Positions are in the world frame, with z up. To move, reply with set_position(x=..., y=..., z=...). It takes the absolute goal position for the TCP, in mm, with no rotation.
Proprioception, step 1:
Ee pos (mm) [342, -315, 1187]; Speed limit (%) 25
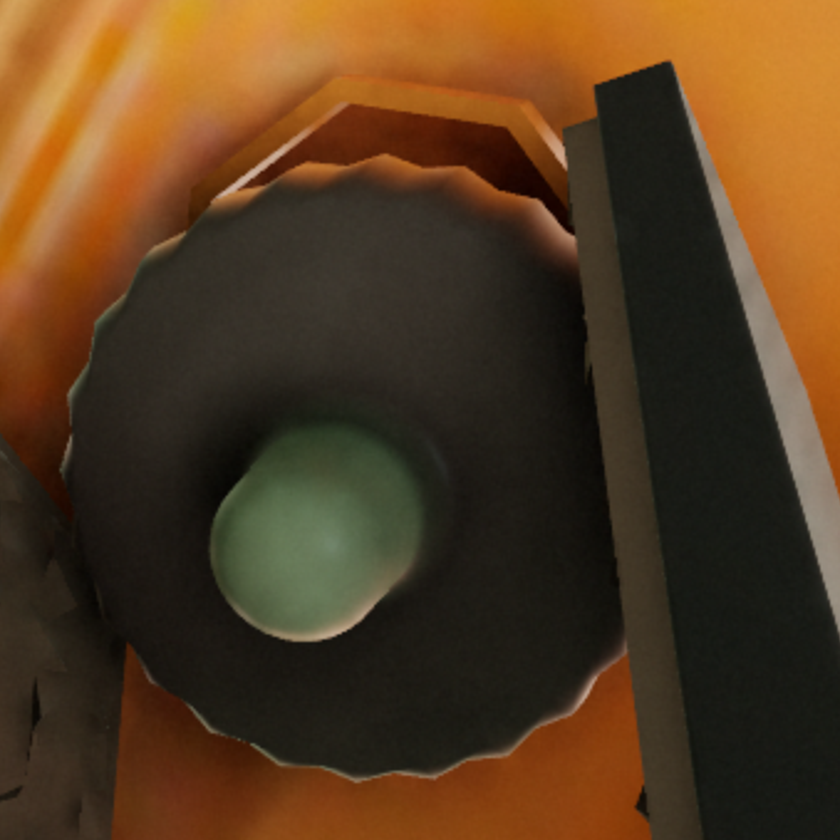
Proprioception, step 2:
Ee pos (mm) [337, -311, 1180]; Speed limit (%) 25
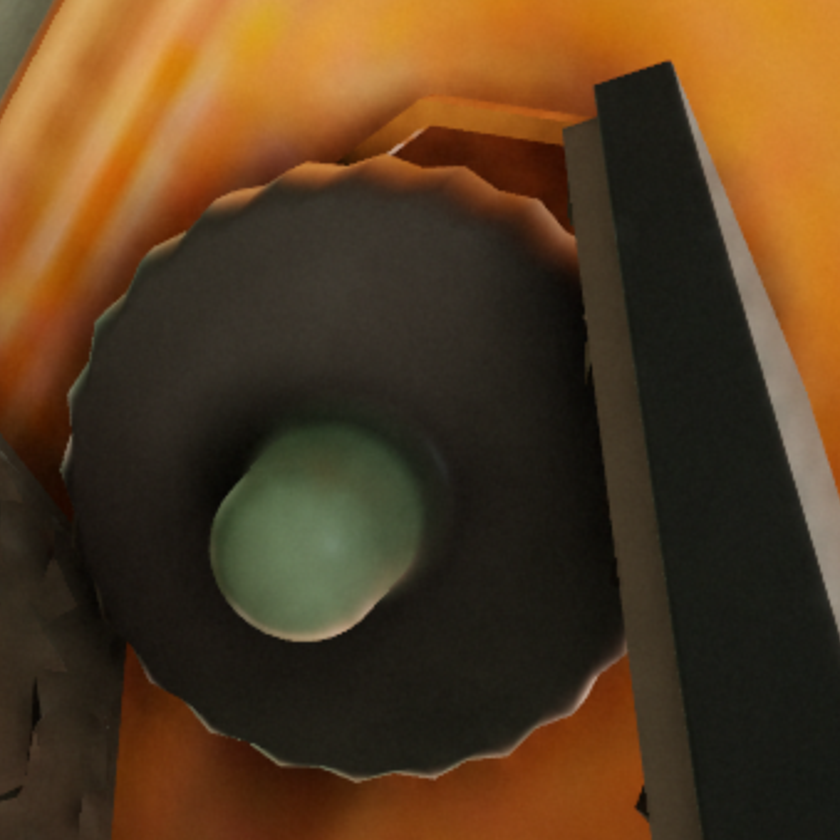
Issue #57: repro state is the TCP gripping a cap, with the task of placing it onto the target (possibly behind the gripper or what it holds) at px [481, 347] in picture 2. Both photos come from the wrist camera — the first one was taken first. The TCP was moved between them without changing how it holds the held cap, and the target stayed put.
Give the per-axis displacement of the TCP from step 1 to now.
[-5, 4, -7]
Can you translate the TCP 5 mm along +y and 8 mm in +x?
set_position(x=345, y=-306, z=1180)
